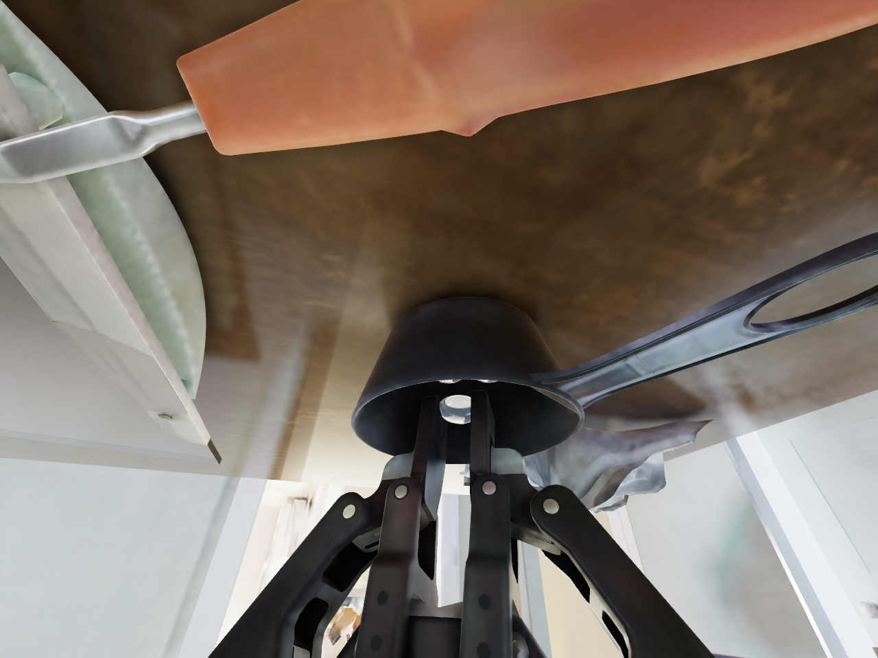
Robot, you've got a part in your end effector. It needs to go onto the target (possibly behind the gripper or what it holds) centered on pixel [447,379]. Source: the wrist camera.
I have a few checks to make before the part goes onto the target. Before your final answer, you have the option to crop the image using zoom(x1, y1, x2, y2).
zoom(430, 340, 530, 440)
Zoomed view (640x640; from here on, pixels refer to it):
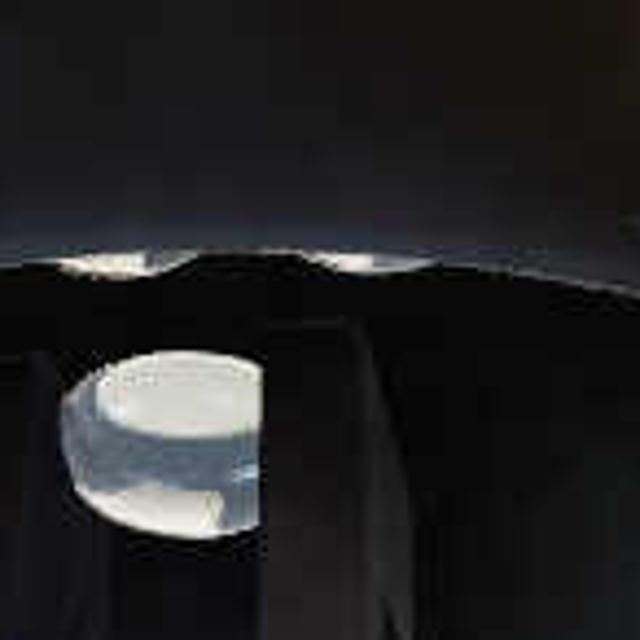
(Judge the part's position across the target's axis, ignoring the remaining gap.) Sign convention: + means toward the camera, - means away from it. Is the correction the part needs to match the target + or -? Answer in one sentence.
The correction is -.
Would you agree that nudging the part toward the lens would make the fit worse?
Yes
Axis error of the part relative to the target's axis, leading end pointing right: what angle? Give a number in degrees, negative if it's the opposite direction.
1.0
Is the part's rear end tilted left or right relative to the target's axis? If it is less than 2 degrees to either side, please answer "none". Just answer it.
none
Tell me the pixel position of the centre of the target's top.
[113, 254]
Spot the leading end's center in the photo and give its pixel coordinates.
[187, 397]
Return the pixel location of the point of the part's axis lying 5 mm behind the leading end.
[187, 463]
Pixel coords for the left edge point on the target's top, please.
[38, 254]
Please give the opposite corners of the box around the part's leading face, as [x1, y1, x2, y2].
[62, 339, 312, 451]
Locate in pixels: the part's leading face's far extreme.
[185, 451]
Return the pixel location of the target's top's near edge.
[112, 216]
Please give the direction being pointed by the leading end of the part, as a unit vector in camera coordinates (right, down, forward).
[0.04, -0.79, 0.62]
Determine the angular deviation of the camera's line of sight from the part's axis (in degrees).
64.1 degrees
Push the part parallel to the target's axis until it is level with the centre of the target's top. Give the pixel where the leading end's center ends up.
[183, 239]
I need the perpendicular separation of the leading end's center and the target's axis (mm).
5.8 mm
